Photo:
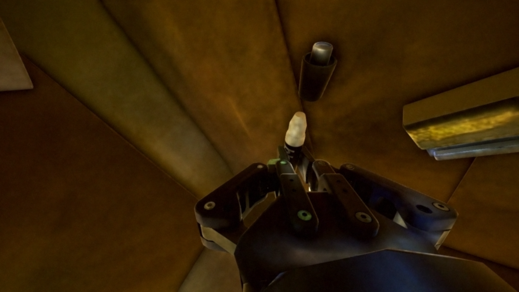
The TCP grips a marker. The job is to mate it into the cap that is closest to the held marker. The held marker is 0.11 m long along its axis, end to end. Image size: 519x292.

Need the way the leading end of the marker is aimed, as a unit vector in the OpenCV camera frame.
[0.01, -0.69, -0.72]
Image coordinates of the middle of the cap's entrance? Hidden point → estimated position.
(309, 94)
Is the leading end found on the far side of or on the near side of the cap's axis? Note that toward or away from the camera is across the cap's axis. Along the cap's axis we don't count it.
far side
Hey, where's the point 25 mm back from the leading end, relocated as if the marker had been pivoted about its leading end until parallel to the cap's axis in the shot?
(295, 135)
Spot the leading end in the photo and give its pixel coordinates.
(300, 114)
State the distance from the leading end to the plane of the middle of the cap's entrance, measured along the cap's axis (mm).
21.4
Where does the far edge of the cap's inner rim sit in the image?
(311, 88)
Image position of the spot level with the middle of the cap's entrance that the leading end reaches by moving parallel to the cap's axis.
(306, 91)
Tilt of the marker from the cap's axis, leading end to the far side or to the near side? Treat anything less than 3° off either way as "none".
far side
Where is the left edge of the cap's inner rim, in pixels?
(299, 92)
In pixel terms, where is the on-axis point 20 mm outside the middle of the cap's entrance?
(303, 116)
